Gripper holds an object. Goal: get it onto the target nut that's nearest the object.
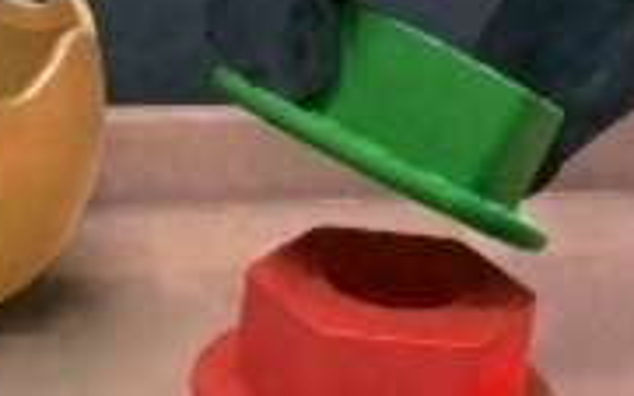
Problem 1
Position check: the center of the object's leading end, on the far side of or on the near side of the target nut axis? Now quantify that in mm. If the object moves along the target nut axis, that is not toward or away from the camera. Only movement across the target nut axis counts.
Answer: far side, 4.4 mm

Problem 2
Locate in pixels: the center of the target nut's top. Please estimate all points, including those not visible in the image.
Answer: [394, 277]

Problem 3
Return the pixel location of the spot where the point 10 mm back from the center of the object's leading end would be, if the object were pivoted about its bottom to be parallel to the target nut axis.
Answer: [390, 69]

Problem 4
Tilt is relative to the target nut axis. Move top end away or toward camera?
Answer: toward

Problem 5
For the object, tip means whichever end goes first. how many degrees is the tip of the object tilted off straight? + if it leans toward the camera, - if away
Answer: +18°

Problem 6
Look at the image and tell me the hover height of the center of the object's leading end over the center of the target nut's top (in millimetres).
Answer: 8.4 mm

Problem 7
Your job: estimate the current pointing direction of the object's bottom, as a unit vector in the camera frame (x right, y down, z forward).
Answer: [-0.46, 0.88, -0.04]

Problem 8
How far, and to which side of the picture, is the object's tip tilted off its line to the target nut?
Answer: 19° to the left

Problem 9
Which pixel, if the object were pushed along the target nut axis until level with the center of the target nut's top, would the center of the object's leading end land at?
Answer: [363, 254]

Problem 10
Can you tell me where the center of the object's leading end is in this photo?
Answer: [375, 171]

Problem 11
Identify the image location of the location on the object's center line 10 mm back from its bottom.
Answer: [426, 75]
